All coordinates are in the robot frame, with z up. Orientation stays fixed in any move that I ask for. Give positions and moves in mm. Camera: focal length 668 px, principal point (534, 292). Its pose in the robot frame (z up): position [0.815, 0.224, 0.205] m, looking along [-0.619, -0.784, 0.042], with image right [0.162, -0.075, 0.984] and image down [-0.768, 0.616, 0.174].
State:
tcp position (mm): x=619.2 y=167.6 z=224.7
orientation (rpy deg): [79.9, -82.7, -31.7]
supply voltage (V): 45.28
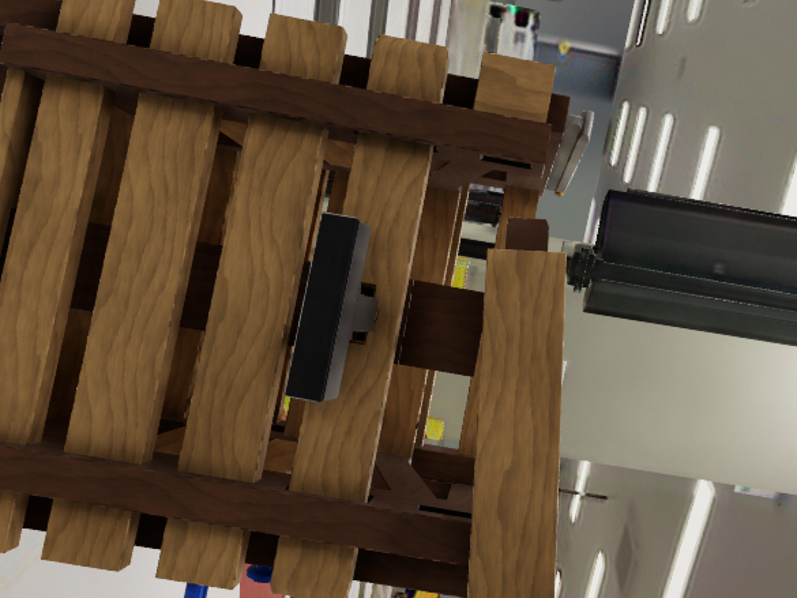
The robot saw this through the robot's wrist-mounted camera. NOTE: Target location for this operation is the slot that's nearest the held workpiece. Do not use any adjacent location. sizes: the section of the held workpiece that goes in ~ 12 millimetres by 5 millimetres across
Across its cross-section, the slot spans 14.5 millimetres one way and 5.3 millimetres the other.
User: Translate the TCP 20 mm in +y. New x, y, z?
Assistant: x=619.2 y=187.6 z=224.7
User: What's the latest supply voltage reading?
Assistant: 45.28 V
